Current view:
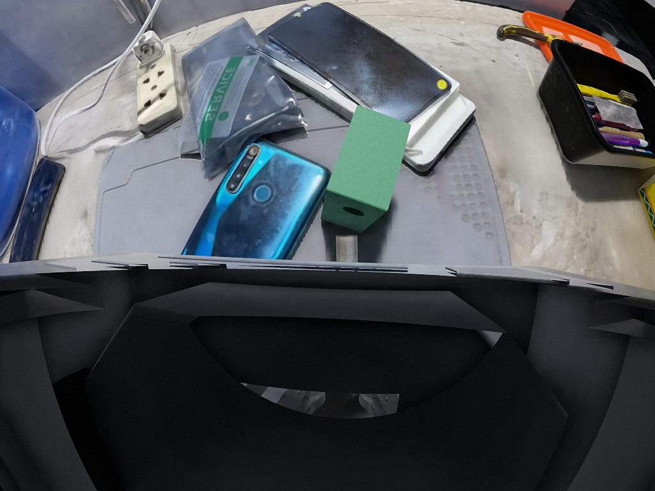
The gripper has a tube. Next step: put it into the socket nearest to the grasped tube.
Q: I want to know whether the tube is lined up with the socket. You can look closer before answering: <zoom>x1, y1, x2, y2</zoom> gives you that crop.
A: <zoom>290, 190, 390, 290</zoom>
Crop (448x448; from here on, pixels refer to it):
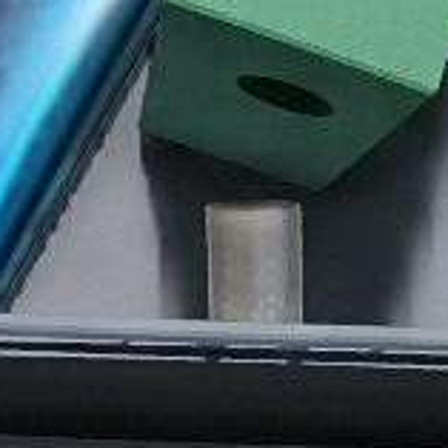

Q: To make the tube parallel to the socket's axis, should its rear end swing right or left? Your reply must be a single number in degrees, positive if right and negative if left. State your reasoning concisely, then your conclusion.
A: Leading end at (253, 205)
10 mm back along its center line: (255, 292)
If it were straight, that would be at (226, 287)
The difference has a component of 29.3 px right
At about 8.76 px/mm, that's 29.3 / 8.76 = 3.3 mm
Its rear end leans asin(3.3 / 10) = 19° that way, so its leading end points left
Answer: -19

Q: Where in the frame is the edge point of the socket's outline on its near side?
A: (289, 82)

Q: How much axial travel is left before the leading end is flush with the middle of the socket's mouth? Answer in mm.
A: 13.4 mm

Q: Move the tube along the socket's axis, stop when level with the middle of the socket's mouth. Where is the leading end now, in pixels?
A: (288, 98)
